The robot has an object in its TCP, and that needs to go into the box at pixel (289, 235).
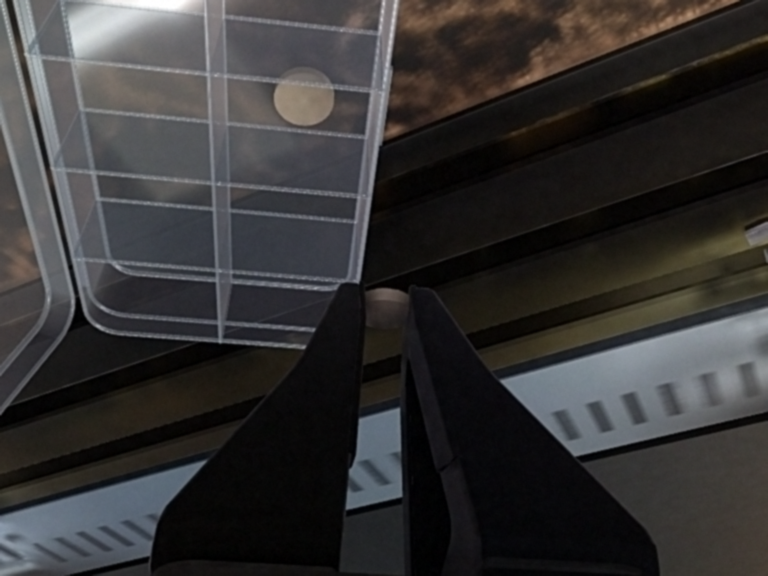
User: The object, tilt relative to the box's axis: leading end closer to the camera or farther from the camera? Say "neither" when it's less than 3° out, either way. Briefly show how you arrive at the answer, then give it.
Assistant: Leading end at (384,298)
10 mm back along its center line: (383,343)
If it were straight, that would be at (384,337)
The difference has a component of 7.7 px farther from the camera
At about 3.32 px/mm, that's 7.7 / 3.32 = 2.3 mm
Its back end leans asin(2.3 / 10) = 13° that way, so its leading end points closer to the camera
=> closer
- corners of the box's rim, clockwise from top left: (215,185), (366,198), (355,280), (219,269)
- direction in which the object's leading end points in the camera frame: [0.02, -0.87, 0.49]
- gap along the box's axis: 15.7 mm
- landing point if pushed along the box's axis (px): (384,242)
